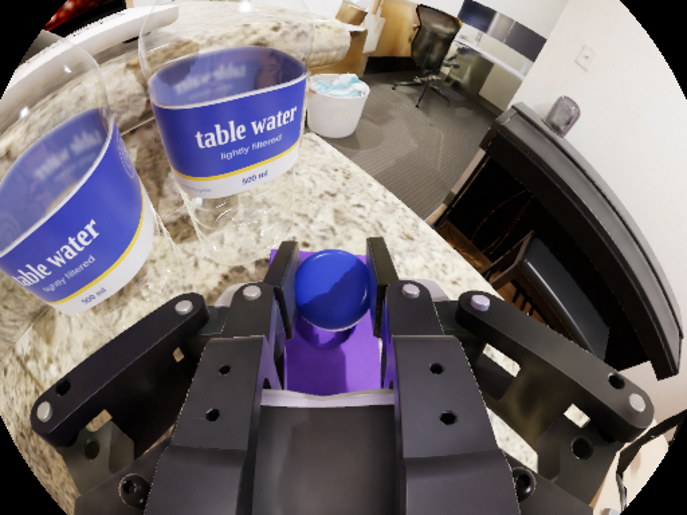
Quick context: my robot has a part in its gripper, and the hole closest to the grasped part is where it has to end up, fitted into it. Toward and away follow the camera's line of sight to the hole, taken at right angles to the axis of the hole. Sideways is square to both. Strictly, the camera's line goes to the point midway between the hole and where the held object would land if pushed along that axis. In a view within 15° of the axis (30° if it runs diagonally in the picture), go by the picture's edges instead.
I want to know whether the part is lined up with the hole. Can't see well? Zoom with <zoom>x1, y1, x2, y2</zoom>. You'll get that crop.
<zoom>260, 220, 410, 370</zoom>
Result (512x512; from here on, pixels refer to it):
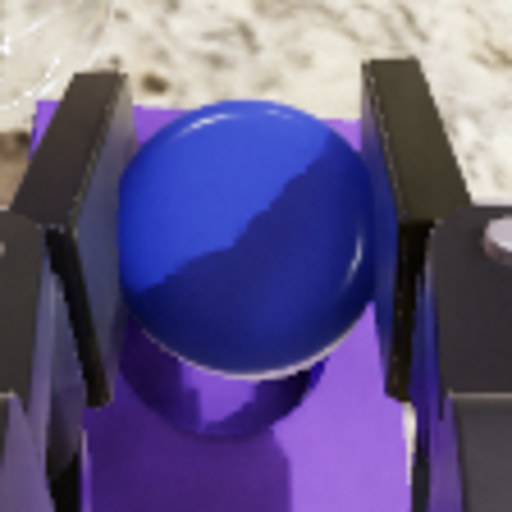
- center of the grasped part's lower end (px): (252, 255)
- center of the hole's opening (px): (221, 324)
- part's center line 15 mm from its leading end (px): (245, 234)
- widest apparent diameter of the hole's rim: 224 px
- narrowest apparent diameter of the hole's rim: 210 px
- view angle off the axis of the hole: 19 deg
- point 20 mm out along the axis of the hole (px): (241, 278)
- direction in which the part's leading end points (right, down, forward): [0.01, 0.30, 0.96]
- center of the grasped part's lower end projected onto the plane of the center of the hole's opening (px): (229, 307)
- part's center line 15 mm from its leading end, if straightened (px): (273, 206)
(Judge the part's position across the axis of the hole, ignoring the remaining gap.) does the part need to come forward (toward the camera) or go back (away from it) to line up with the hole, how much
forward, 3.0 mm
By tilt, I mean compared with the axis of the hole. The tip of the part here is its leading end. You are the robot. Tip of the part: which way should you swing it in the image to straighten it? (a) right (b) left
b
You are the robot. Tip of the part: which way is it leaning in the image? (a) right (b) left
a
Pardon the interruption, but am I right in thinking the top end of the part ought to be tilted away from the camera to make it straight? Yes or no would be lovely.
Yes
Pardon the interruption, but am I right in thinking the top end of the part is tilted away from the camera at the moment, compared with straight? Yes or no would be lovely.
No
